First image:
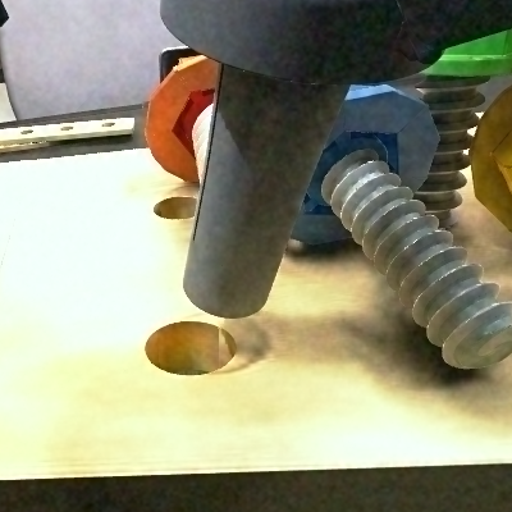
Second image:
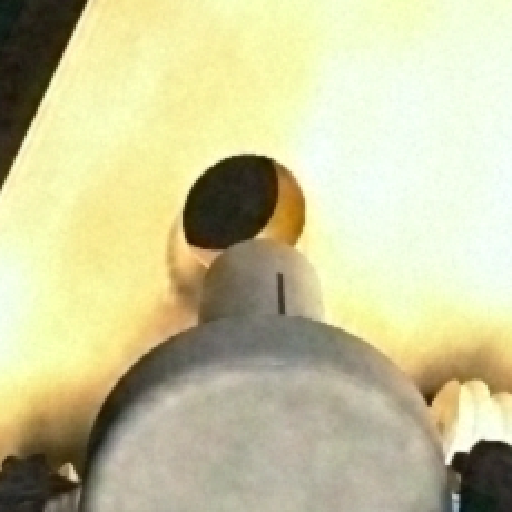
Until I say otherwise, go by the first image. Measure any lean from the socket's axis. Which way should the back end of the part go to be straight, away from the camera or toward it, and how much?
Away from the camera, 11.3 degrees.
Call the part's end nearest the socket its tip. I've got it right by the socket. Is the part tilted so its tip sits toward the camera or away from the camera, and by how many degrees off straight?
Tip away from the camera, 11.3°
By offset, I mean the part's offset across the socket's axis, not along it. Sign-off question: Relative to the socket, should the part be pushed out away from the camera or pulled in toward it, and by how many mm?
In toward the camera, 3 mm
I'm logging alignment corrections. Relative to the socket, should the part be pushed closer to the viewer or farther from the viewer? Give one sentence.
It should be pushed closer to the viewer.
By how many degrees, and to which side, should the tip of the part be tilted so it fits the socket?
10.8° to the right
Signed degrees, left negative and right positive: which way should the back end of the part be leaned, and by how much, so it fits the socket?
-10.8°
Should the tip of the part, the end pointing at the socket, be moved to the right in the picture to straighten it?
Yes
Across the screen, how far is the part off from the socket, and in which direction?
6 mm to the right
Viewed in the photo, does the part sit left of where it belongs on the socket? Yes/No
No
